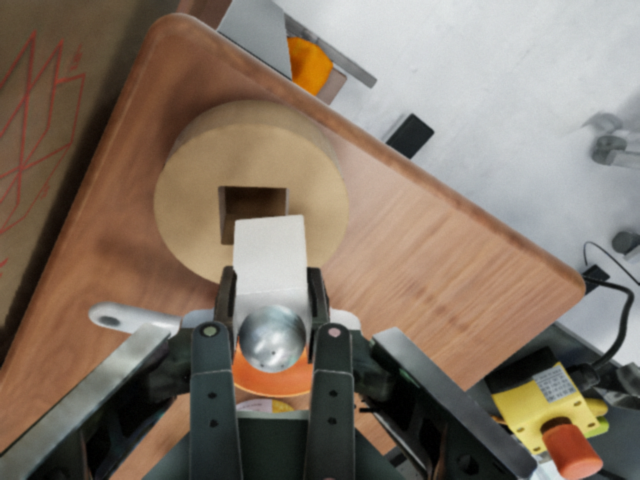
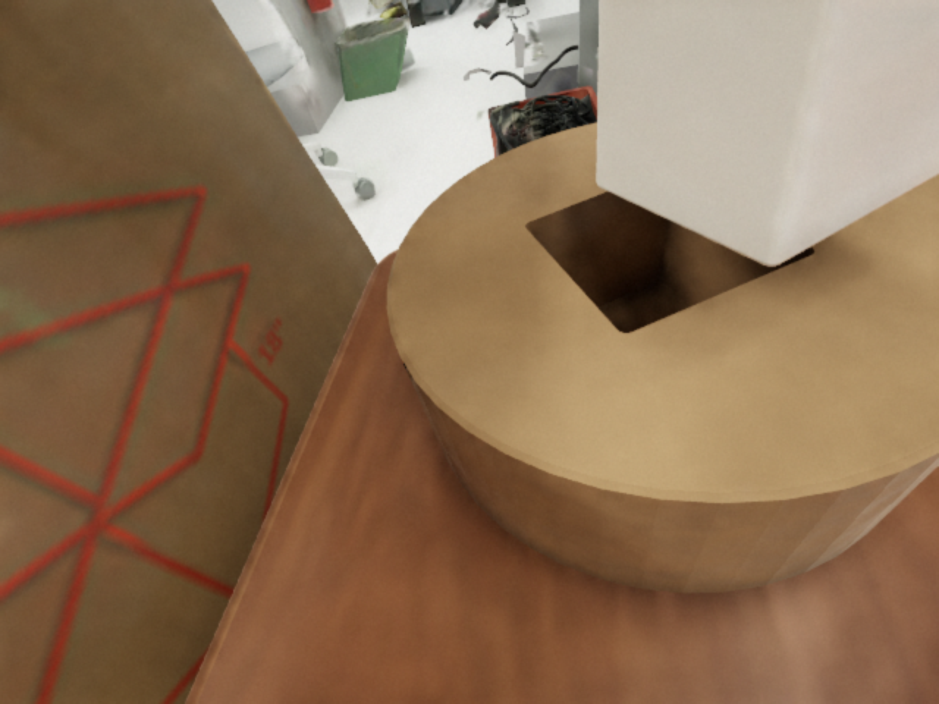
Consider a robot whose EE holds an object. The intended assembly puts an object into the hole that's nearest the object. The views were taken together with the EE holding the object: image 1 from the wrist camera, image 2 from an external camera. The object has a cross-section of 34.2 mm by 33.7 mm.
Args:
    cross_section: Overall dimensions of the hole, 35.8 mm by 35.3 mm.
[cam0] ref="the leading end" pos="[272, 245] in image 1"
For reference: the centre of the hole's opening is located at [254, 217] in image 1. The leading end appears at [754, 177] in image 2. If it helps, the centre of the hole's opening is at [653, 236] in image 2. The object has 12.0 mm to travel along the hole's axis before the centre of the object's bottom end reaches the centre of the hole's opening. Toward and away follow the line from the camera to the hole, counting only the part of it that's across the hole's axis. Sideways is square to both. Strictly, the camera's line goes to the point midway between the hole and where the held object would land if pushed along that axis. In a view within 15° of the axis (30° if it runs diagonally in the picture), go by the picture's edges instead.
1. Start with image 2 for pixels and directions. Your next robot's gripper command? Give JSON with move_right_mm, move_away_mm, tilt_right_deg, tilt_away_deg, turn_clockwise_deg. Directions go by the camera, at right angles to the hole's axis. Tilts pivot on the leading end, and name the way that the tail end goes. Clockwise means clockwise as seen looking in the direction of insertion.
{"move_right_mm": -13.5, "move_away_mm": 0.2, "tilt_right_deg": 3, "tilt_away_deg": -3, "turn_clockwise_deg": 7}
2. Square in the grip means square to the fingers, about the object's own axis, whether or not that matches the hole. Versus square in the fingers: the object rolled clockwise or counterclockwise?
counterclockwise
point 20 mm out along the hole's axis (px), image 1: [252, 239]
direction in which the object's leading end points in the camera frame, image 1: [-0.09, -0.51, 0.86]
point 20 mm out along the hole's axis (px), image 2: [665, 126]
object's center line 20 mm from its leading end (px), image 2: [782, 24]
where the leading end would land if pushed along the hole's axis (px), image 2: [737, 242]
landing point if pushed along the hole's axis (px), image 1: [272, 232]
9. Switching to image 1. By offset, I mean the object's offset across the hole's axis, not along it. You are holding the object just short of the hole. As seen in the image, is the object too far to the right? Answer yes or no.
Yes
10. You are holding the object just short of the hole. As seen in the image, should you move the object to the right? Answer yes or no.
No
